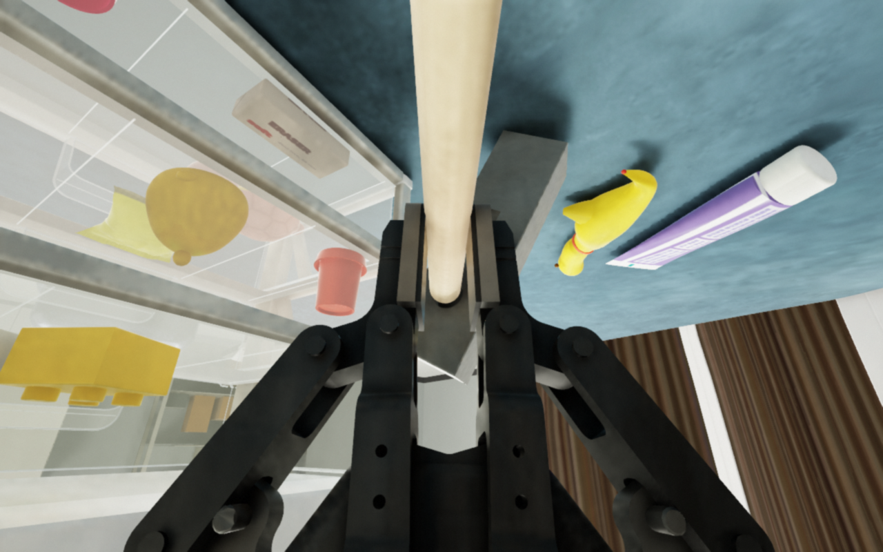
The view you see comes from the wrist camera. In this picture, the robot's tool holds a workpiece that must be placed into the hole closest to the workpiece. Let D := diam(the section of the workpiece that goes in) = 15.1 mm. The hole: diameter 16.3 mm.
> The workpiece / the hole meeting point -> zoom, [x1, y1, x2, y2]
[380, 230, 490, 340]
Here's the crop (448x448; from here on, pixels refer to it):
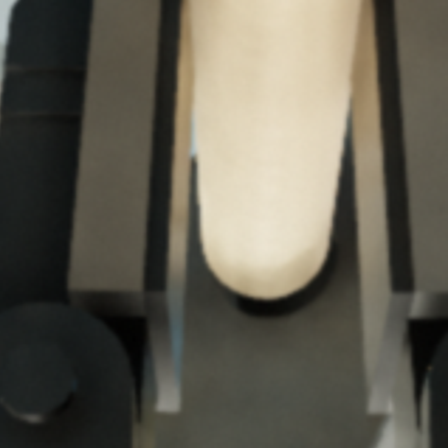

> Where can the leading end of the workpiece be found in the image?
(265, 244)

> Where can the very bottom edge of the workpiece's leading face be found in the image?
(265, 302)

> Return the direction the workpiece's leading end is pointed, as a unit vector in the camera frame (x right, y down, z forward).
[0.00, 0.40, 0.92]

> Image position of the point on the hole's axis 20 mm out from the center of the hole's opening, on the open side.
(228, 191)

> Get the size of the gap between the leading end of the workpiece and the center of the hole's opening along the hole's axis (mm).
4.1 mm

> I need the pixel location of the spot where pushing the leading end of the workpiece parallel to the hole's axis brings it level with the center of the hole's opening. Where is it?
(273, 257)

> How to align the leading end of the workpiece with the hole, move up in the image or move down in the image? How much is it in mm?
up, 0.2 mm

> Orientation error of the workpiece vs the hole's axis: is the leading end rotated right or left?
left

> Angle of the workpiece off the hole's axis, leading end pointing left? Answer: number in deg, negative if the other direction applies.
15
